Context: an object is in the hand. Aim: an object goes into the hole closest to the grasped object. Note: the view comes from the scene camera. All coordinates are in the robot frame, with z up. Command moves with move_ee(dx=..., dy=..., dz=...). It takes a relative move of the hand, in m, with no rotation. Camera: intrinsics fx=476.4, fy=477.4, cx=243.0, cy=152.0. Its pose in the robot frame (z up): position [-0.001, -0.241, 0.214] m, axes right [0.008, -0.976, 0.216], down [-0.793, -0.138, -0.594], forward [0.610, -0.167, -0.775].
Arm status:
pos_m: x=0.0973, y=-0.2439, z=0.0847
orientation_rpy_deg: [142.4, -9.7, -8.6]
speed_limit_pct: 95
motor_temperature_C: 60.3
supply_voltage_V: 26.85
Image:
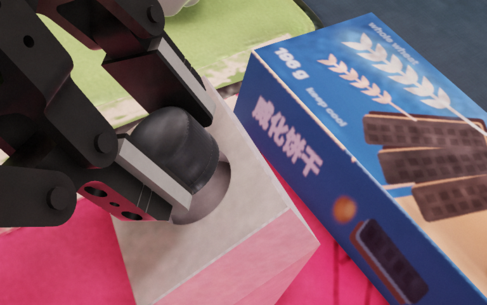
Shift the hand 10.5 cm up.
move_ee(dx=0.0000, dy=0.0000, dz=0.1050)
